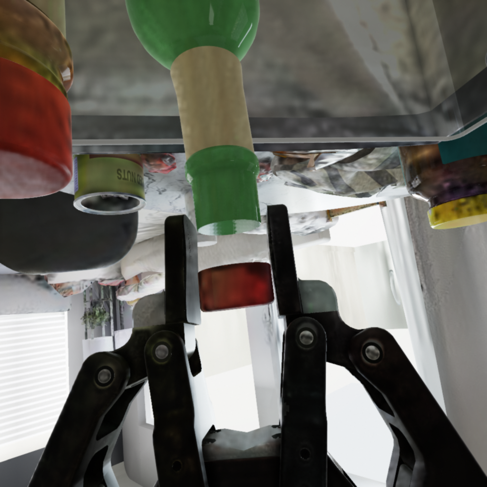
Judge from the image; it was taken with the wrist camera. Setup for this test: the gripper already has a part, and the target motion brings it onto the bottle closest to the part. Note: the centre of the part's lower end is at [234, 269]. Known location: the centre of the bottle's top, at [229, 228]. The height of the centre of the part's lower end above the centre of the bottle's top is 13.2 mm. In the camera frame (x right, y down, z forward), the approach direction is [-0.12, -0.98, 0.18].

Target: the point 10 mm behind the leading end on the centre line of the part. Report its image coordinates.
[237, 299]
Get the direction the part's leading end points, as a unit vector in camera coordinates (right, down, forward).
[-0.12, -0.97, 0.21]
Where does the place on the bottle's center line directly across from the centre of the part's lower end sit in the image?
[234, 267]
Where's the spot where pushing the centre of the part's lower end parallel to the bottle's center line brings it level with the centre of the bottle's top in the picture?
[229, 230]
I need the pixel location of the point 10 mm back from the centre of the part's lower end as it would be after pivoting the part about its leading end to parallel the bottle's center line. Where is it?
[237, 299]
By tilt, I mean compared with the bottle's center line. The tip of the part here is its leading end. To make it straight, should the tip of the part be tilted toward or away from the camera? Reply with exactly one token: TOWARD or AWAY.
TOWARD
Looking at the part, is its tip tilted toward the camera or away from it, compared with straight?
away
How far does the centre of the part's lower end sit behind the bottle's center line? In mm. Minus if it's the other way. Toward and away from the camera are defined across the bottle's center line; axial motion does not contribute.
4
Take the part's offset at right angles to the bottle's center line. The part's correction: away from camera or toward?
Toward the camera.
